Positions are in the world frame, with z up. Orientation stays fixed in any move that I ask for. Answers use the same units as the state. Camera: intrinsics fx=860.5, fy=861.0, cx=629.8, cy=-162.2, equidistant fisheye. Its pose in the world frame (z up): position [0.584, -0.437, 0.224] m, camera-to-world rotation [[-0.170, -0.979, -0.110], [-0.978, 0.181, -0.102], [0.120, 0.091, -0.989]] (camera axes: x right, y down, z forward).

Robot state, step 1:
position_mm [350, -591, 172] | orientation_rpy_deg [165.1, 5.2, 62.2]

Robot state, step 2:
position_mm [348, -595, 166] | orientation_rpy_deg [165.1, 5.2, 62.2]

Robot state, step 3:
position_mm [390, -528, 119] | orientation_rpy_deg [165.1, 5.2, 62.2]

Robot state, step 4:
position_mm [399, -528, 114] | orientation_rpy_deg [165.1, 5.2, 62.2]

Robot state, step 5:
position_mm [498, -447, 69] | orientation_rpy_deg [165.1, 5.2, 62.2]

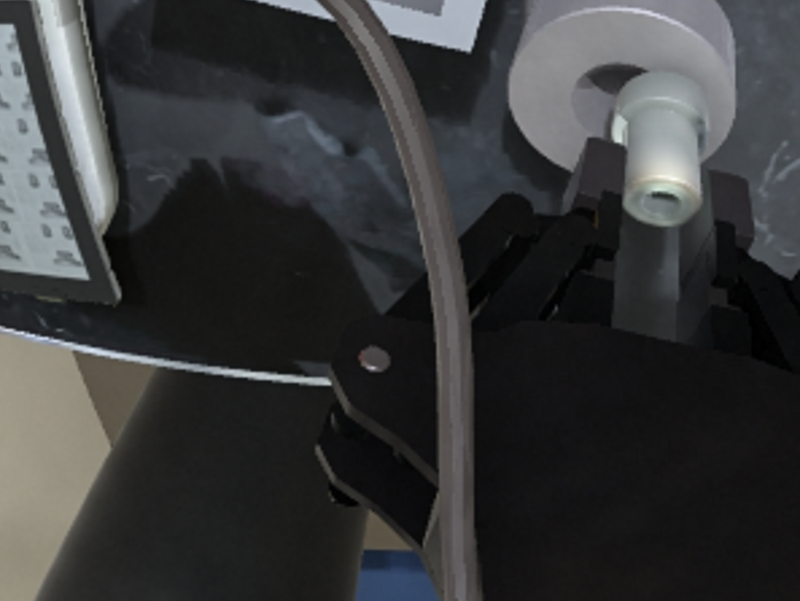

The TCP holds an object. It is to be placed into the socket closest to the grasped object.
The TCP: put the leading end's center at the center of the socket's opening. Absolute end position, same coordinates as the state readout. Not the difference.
[500, -438, 67]
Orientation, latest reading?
[165.1, 5.2, 62.2]
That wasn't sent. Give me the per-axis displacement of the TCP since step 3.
[108, 81, -50]
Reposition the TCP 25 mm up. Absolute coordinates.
[498, -447, 94]
